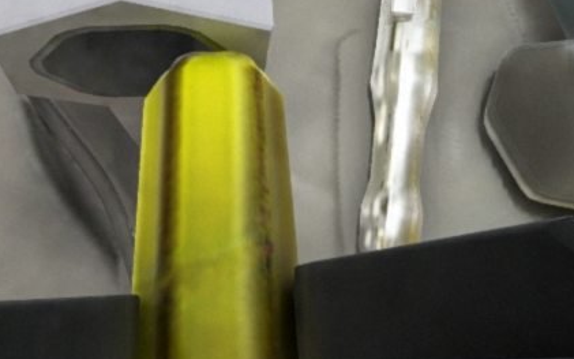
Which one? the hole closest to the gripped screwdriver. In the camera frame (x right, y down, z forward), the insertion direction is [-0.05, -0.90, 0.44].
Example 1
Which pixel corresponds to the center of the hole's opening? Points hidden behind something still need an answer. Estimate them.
[135, 64]
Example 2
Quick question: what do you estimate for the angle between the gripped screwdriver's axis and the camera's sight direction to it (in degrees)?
55
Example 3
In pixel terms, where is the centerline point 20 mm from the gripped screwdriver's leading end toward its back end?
[215, 198]
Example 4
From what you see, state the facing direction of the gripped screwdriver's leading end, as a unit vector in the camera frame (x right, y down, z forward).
[-0.06, -0.77, 0.64]
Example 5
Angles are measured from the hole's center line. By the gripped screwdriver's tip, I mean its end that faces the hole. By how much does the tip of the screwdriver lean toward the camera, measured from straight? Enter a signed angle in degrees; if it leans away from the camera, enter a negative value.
-14°
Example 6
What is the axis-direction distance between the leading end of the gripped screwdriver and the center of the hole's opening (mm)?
1.1
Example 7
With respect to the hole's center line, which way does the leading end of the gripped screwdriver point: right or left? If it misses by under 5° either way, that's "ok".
ok
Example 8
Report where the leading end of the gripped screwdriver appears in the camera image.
[212, 69]
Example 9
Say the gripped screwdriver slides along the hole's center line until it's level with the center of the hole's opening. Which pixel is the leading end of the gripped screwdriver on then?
[212, 62]
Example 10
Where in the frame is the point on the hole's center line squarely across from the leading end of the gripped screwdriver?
[135, 71]
